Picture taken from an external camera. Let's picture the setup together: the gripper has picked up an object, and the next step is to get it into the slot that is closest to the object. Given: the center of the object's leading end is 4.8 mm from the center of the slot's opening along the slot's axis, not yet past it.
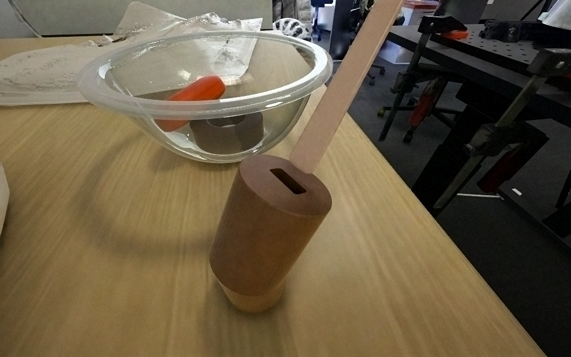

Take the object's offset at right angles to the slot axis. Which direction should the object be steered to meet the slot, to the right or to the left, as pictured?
It should be steered to the left.

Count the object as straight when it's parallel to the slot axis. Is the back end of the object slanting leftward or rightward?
It slants rightward.

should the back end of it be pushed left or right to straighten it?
left

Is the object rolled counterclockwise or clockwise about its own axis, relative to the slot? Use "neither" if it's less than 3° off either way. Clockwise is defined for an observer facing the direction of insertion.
counterclockwise

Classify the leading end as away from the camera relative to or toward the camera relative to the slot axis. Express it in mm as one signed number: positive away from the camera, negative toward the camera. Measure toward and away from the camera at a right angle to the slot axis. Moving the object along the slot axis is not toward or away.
4.1

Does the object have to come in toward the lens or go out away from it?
in

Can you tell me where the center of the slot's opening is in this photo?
(287, 180)

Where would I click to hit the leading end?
(299, 168)

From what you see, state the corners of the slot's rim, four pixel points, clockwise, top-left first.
(268, 169), (280, 167), (307, 191), (295, 195)

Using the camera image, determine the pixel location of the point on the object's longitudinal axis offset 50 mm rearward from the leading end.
(375, 29)

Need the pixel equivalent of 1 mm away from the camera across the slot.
1.2

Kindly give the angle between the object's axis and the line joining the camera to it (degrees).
70°

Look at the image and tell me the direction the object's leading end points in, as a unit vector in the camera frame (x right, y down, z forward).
[-0.42, 0.81, 0.41]

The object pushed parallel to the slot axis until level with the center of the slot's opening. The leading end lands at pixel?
(294, 178)
